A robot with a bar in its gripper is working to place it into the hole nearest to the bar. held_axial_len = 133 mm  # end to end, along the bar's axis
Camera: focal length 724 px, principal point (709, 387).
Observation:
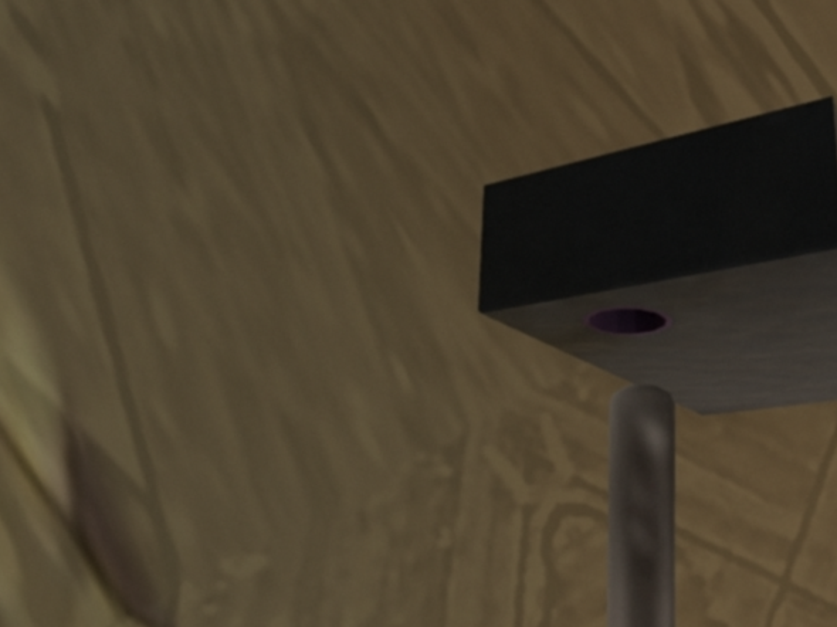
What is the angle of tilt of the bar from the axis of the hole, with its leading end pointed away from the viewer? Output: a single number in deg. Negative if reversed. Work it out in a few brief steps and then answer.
If it were straight, the bar would be seen about 76° from end-on
It's seen about 83° from end-on
Its back end leans 83 - 76 = 7° away from the viewer, so its leading end points toward the viewer
Final answer: -7

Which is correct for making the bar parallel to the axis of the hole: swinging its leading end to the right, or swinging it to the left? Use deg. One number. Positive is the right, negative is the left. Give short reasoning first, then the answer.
Leading end at (641, 383)
30 mm back along its center line: (642, 549)
If it were straight, that would be at (643, 550)
The difference has a component of 0.6 px to the left
At about 5.67 px/mm, that's 0.6 / 5.67 = 0.1 mm
Its back end leans asin(0.1 / 30) = 0° that way
Final answer: 0

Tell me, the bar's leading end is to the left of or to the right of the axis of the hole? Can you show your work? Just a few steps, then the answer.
Leading end at (641, 383), hole at (627, 321)
Gap along the axis ≈ 11.1 mm
Pushed straight in, it lands at (641, 326)
Its miss has a component of 13.2 px to the right
Scale that way ≈ 5.41 px/mm
Offset = 13.2 / 5.41 = 2.4 mm
Final answer: right

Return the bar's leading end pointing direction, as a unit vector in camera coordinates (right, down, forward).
[-0.02, -0.99, 0.12]

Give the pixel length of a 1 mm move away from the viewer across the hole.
1.8
